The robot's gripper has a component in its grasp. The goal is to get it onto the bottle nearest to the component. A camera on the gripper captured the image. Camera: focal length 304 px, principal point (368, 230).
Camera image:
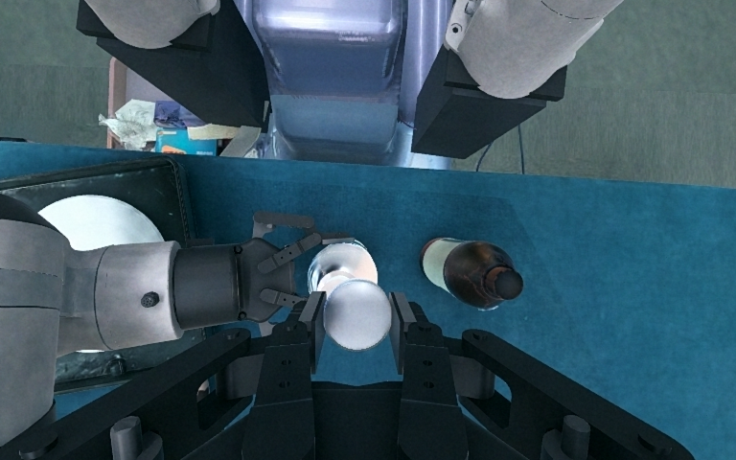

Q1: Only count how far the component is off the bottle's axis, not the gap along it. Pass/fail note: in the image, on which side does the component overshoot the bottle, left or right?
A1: Right
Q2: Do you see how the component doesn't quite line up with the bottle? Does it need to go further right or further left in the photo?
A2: It needs to go further left.
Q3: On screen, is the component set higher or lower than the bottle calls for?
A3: higher
